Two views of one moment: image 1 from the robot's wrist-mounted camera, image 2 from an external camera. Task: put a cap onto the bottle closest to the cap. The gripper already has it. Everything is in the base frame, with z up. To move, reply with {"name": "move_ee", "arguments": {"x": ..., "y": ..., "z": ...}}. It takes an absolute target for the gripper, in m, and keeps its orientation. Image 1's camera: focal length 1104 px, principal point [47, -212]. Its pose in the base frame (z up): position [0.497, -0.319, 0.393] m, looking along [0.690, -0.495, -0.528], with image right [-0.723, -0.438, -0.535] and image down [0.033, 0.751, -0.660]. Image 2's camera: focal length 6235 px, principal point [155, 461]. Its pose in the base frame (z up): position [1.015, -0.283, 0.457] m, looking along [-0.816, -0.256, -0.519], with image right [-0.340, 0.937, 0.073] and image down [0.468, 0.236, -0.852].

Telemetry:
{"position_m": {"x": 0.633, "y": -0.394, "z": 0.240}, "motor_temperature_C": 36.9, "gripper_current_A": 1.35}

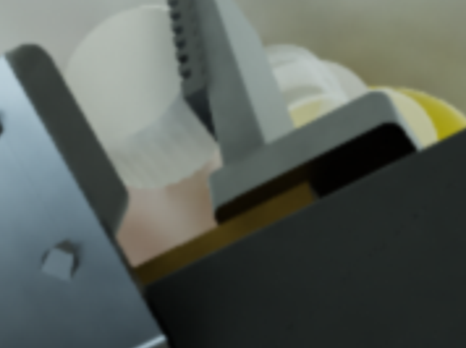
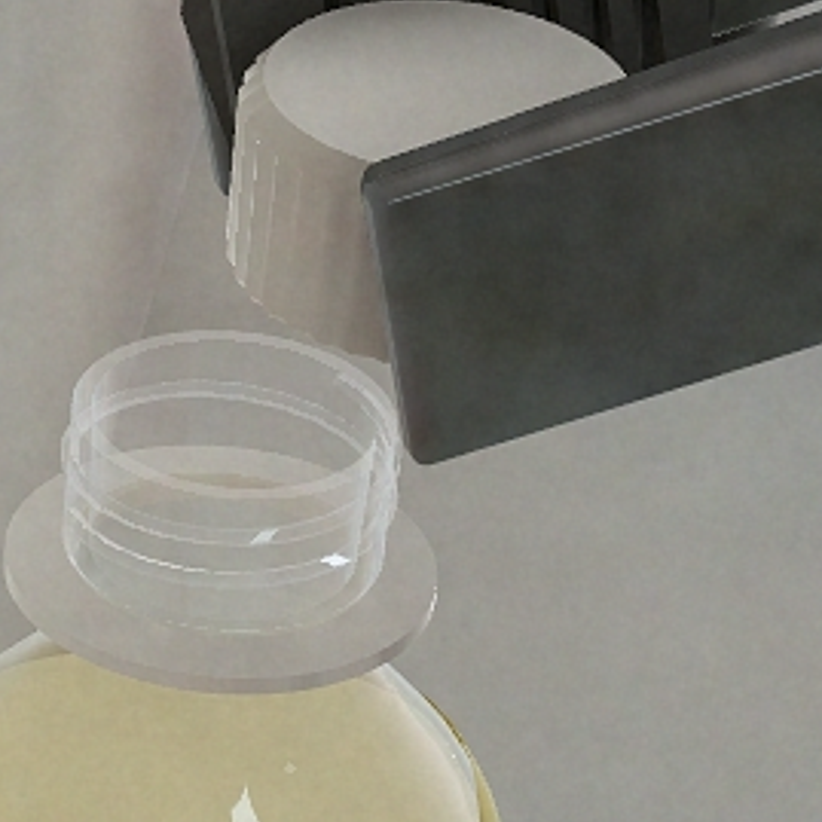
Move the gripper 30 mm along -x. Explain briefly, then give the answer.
Now at {"x": 0.633, "y": -0.394, "z": 0.240}
Move by {"x": -0.030, "y": 0.000, "z": 0.000}
x: 0.633 - 0.030 = 0.603
y: -0.394 + 0.000 = -0.394
z: 0.240 + 0.000 = 0.240
Answer: {"name": "move_ee", "arguments": {"x": 0.603, "y": -0.394, "z": 0.240}}
